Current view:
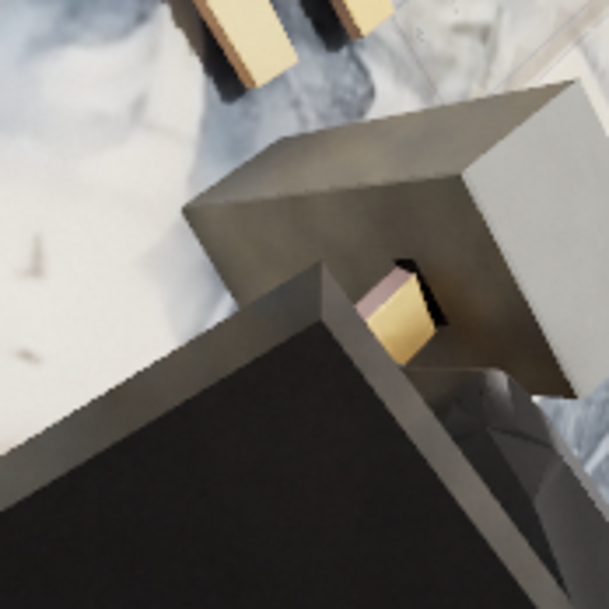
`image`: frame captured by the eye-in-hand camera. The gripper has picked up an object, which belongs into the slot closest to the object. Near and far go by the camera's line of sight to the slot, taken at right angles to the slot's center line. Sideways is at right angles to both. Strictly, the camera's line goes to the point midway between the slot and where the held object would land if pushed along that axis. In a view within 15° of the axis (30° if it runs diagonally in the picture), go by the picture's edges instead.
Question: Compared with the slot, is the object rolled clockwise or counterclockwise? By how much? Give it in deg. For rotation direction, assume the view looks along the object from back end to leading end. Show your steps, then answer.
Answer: Across its leading end, its midline runs from (406,270) to (433,324)
Matched to the slot, that would run from (399,269) to (439,326)
So it's rolled about 17° clockwise
Final answer: clockwise, 17°
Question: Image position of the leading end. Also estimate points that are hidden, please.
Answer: (420,298)
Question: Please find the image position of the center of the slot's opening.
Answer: (421,293)
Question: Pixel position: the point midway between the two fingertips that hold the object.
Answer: (334,390)
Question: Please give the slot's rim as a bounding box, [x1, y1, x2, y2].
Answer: [392, 258, 451, 327]
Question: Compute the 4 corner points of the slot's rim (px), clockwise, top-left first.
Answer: (392,259), (413,258), (451,327), (430,326)
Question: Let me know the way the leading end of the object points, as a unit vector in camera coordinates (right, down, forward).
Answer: [0.67, -0.63, 0.40]
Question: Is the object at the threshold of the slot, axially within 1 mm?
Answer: yes
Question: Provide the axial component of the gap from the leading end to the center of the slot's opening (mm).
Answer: 0.8 mm
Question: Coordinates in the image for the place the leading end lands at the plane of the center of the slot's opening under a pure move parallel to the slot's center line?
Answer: (423,294)
